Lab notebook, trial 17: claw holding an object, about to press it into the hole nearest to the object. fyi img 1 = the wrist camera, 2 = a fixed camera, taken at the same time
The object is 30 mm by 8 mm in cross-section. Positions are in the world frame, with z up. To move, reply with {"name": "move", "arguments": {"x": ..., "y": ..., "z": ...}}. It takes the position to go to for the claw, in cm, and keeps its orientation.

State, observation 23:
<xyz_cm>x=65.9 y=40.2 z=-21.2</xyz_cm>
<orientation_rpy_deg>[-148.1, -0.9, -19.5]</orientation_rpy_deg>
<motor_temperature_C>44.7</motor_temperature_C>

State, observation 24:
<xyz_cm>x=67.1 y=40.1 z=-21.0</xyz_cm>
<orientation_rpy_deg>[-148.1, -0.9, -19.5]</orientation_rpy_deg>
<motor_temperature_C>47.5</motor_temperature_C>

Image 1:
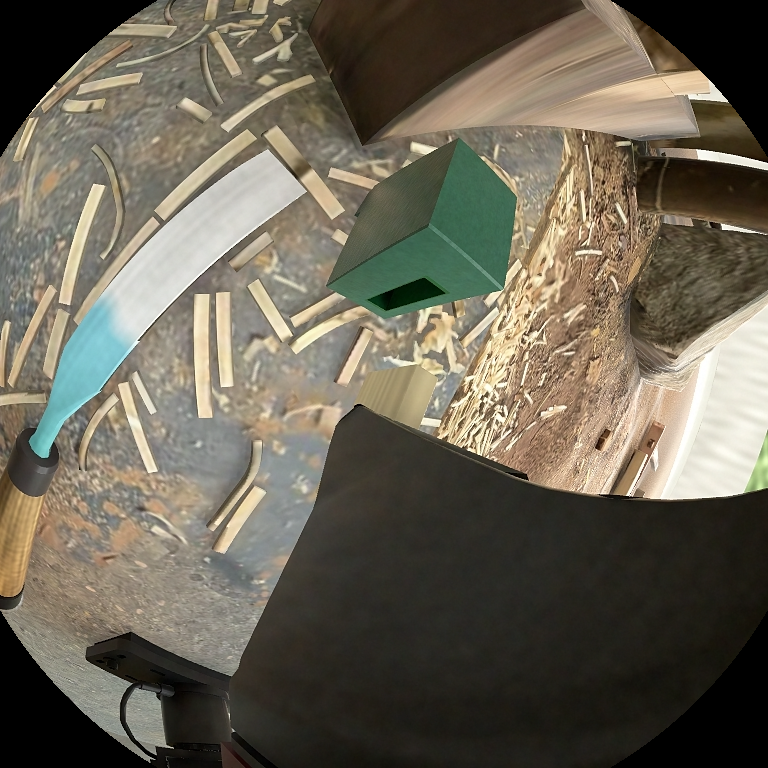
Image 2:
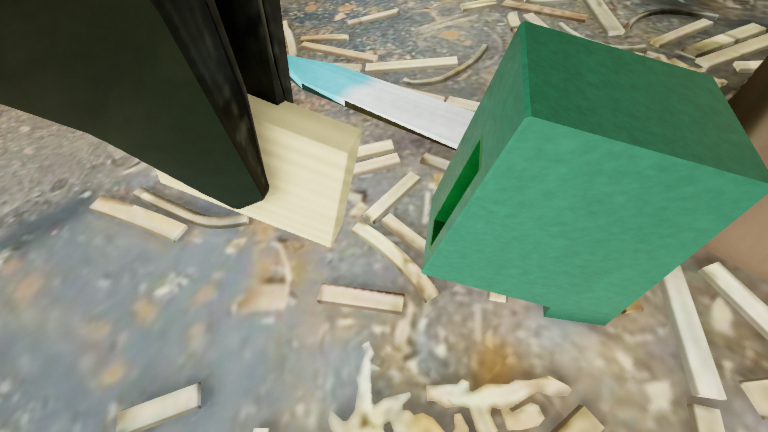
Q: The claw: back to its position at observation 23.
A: {"name": "move", "arguments": {"x": 65.9, "y": 40.2, "z": -21.2}}
